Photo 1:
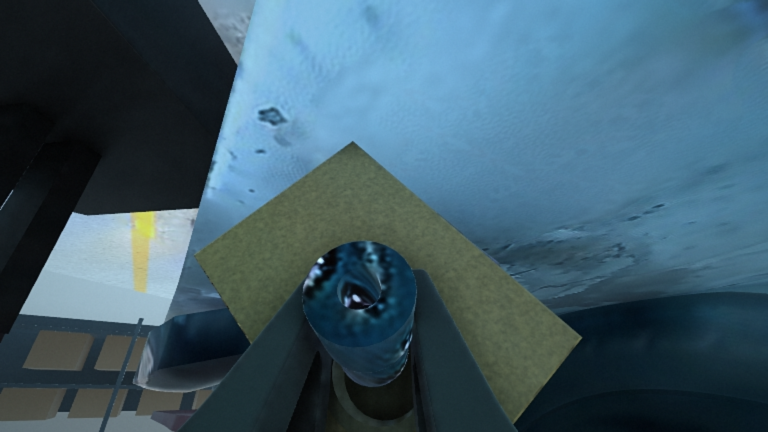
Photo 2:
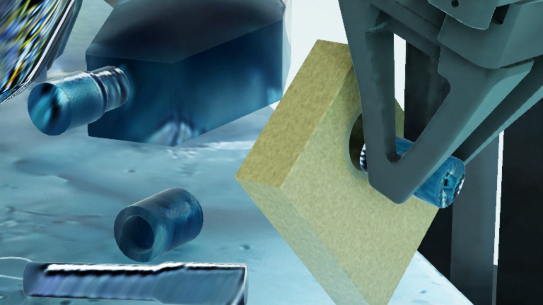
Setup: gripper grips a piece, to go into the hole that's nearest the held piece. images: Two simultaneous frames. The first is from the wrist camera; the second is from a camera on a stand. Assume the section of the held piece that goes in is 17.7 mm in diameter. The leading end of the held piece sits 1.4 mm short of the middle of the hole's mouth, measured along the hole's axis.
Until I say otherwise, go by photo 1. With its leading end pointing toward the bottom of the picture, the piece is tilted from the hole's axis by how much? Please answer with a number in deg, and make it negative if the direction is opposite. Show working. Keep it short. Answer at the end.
Leading end at (373, 348)
30 mm back along its center line: (360, 294)
If it were straight, that would be at (356, 326)
The difference has a component of 32.7 px toward the top of the picture
At about 6.41 px/mm, that's 32.7 / 6.41 = 5.1 mm
Its tail end leans asin(5.1 / 30) = 10° that way, so its leading end points toward the bottom of the picture
Answer: 10
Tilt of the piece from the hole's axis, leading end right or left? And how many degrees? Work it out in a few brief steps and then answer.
Leading end at (373, 348)
30 mm back along its center line: (360, 294)
If it were straight, that would be at (356, 326)
The difference has a component of 3.2 px right
At about 6.25 px/mm, that's 3.2 / 6.25 = 0.5 mm
Its tail end leans asin(0.5 / 30) = 1° that way, so its leading end points left
Answer: Left, 1 degree
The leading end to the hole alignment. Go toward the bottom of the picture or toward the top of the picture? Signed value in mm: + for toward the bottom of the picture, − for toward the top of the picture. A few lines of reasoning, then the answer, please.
Leading end at (373, 348), hole at (380, 368)
Gap along the axis ≈ 1.4 mm
Pushed straight in, it lands at (374, 349)
Its miss has a component of 19.4 px toward the top of the picture
Scale that way ≈ 4.61 px/mm
Offset = 19.4 / 4.61 = 4.2 mm
Answer: 4.2
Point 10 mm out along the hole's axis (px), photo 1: (376, 366)
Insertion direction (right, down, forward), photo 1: [0.06, 0.47, 0.88]
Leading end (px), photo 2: (374, 151)
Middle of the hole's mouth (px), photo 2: (368, 139)
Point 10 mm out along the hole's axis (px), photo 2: (391, 144)
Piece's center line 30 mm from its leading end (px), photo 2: (443, 181)
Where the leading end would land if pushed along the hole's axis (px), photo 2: (370, 150)
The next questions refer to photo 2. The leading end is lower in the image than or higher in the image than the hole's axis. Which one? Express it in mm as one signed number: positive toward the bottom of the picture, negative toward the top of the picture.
3.5
